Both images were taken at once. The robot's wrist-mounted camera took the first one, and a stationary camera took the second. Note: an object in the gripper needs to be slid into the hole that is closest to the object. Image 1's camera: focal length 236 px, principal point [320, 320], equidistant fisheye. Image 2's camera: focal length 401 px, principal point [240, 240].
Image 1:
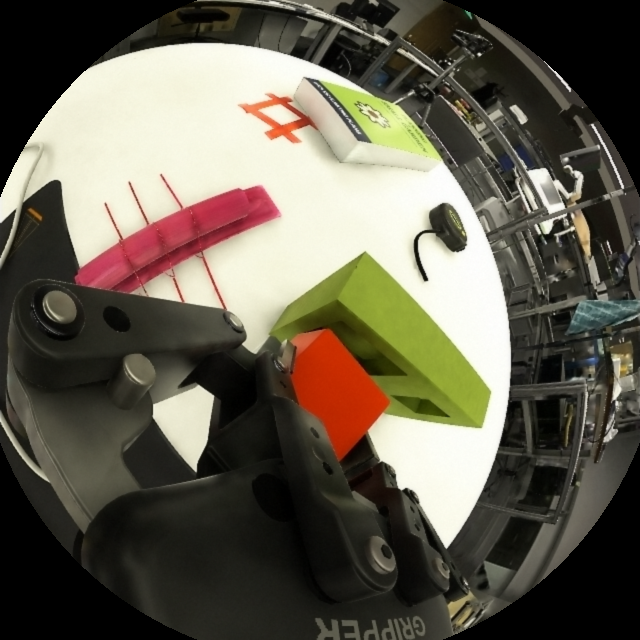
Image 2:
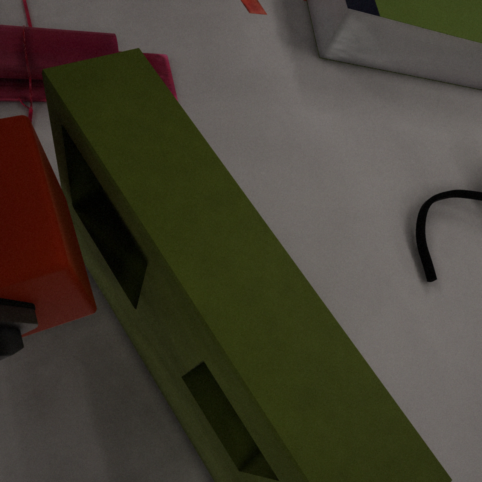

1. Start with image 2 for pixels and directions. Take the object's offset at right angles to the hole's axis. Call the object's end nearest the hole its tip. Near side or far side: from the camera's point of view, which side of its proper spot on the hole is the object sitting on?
Near side
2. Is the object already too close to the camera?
Yes
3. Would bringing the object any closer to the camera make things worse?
Yes
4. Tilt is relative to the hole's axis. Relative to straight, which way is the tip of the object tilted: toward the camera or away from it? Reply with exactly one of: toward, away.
toward
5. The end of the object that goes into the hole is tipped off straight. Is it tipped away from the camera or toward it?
toward
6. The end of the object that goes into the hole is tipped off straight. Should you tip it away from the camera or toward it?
away
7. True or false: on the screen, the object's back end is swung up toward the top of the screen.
True
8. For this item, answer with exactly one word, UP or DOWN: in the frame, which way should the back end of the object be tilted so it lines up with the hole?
DOWN
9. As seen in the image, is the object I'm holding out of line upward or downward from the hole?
upward
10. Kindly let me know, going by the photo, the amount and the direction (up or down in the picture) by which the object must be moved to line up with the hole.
Down, 5.9 mm
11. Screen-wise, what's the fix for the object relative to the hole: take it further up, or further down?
Take it further down on the screen.
